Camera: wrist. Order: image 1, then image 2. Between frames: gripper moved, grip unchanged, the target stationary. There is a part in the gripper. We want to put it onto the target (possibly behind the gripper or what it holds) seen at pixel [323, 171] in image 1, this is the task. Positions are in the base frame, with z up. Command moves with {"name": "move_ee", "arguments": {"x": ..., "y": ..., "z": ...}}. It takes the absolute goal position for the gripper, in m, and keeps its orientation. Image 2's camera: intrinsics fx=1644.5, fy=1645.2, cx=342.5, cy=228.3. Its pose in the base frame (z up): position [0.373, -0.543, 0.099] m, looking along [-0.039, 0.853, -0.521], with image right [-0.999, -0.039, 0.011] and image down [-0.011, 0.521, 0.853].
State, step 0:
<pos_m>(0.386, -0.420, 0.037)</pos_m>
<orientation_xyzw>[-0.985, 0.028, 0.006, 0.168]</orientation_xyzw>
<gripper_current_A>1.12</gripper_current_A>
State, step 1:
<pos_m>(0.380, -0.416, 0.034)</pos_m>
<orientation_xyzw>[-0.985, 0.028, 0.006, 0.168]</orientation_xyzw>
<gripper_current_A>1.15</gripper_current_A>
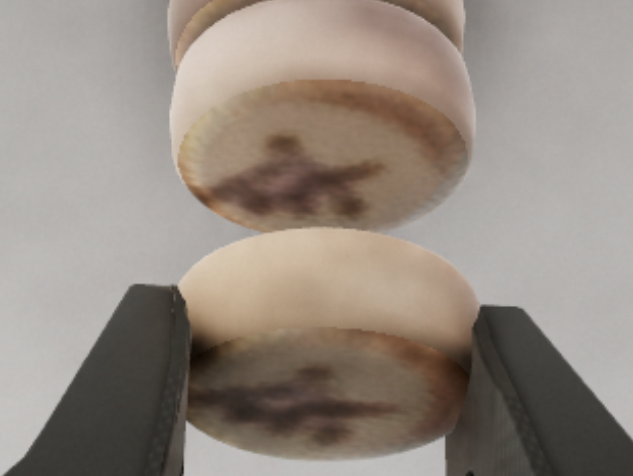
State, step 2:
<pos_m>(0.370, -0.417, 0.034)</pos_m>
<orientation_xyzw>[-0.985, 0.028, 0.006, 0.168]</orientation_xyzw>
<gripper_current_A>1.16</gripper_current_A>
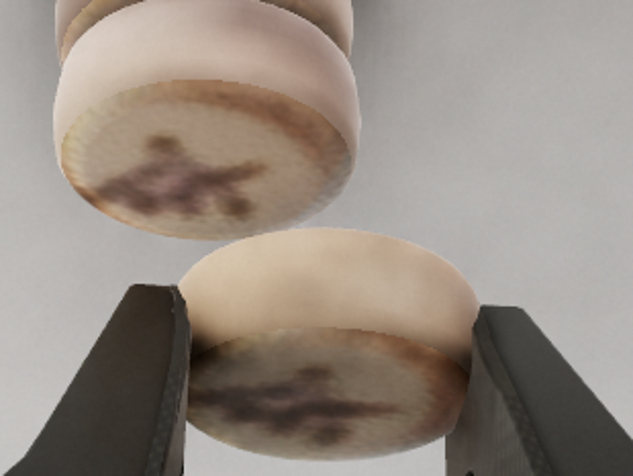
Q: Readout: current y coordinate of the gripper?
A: -0.417 m

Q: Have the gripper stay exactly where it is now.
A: {"name": "move_ee", "arguments": {"x": 0.370, "y": -0.417, "z": 0.034}}
